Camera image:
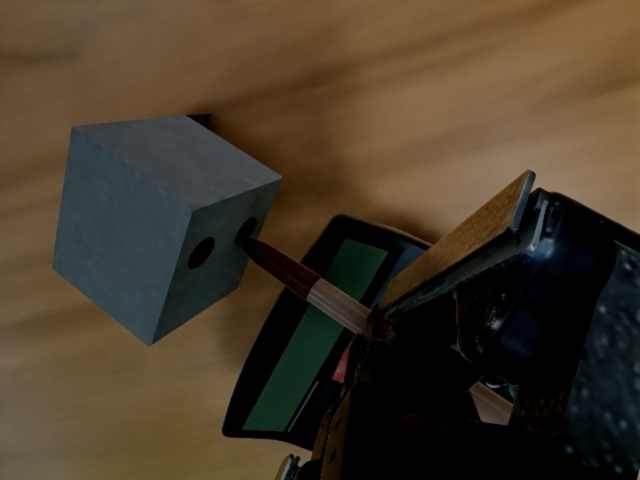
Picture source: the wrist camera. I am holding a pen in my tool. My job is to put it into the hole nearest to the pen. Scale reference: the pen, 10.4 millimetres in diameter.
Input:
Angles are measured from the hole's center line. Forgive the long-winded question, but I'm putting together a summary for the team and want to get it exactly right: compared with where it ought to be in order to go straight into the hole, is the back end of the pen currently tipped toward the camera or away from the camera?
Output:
Toward
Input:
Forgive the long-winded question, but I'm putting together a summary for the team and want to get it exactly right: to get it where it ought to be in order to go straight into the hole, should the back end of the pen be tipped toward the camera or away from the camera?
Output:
Away
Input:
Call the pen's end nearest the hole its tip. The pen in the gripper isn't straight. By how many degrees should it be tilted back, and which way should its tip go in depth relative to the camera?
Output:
2.7°, tip toward the camera
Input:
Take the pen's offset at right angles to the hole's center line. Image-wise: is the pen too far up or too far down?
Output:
Too far down
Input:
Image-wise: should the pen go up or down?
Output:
Up
